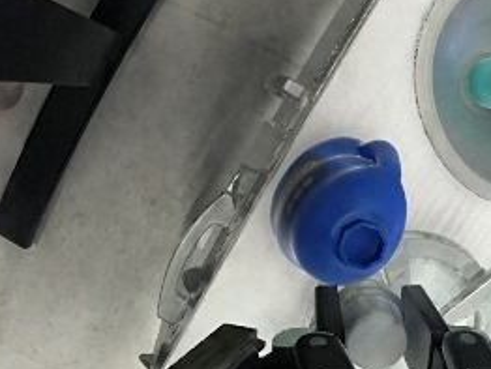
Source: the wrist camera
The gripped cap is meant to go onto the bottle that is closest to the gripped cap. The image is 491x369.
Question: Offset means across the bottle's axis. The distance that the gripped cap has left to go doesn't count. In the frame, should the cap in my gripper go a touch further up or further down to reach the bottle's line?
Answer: up
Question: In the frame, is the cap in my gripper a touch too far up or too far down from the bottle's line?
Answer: down
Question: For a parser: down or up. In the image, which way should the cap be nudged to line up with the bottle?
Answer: up
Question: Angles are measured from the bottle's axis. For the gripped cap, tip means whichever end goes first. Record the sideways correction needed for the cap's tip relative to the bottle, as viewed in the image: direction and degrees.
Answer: Left, 5°
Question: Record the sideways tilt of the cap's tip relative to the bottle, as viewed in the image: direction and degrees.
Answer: Right, 5°
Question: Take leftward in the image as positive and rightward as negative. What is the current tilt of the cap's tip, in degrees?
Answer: -5°
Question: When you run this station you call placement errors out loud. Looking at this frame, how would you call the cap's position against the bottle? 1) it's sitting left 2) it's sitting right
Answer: 1
